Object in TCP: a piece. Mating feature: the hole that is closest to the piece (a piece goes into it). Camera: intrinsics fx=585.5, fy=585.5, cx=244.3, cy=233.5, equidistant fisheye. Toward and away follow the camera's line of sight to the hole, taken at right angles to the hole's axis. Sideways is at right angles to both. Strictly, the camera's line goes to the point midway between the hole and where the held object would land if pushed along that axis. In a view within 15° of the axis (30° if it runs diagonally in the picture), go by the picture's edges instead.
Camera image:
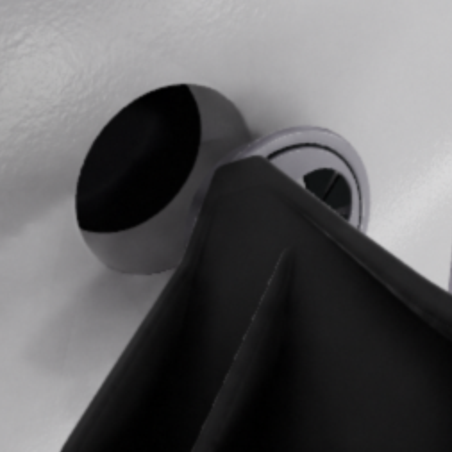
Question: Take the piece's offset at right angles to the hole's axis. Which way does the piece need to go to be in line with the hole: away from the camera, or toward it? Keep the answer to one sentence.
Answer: It needs to go toward the camera.
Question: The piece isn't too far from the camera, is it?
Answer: Yes, it is.
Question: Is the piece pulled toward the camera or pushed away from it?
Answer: pushed
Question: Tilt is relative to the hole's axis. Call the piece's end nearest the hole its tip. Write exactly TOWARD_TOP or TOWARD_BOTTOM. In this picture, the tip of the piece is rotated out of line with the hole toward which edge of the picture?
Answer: TOWARD_BOTTOM
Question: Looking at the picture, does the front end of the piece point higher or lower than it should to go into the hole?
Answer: lower
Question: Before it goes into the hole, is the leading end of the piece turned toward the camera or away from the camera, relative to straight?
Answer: away
